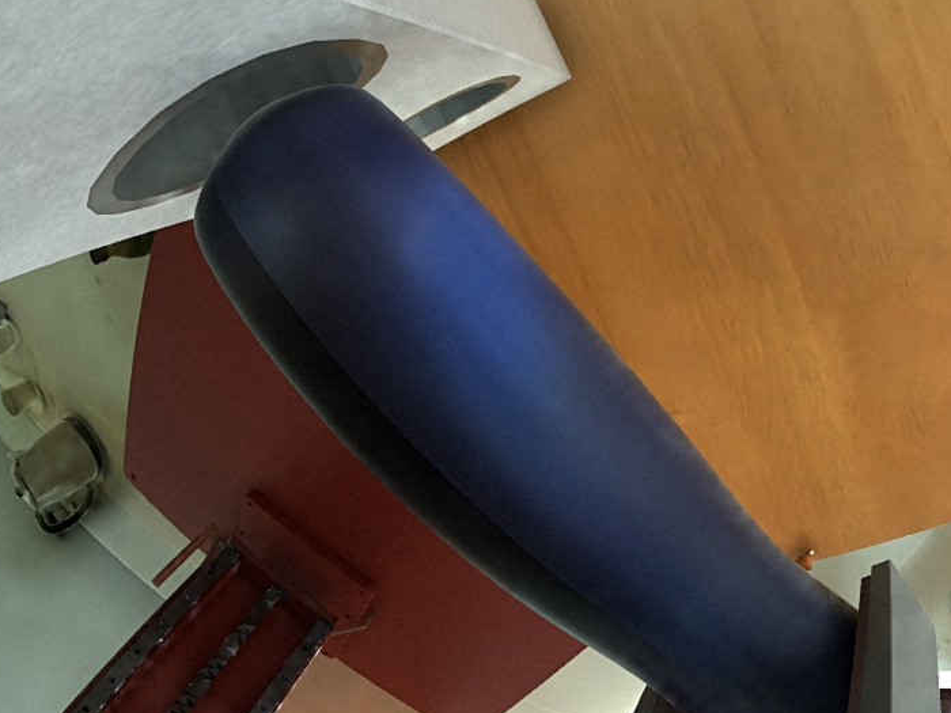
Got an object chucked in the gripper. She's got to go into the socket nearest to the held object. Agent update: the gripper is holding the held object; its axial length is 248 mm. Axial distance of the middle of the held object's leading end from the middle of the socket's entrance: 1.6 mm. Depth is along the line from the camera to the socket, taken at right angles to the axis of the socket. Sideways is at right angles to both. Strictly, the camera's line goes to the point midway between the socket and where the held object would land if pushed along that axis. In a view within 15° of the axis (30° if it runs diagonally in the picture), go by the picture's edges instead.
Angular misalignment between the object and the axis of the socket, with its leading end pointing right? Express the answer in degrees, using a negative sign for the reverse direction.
-13

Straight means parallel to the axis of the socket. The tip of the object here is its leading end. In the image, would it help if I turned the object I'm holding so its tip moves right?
Yes

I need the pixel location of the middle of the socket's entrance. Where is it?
(237, 130)

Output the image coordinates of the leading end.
(255, 132)

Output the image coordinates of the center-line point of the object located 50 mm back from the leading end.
(522, 438)

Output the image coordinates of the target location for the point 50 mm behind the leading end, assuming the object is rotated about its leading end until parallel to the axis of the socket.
(448, 488)

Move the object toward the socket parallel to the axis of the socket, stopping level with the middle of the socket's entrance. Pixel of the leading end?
(251, 120)

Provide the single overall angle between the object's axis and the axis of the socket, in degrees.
14°
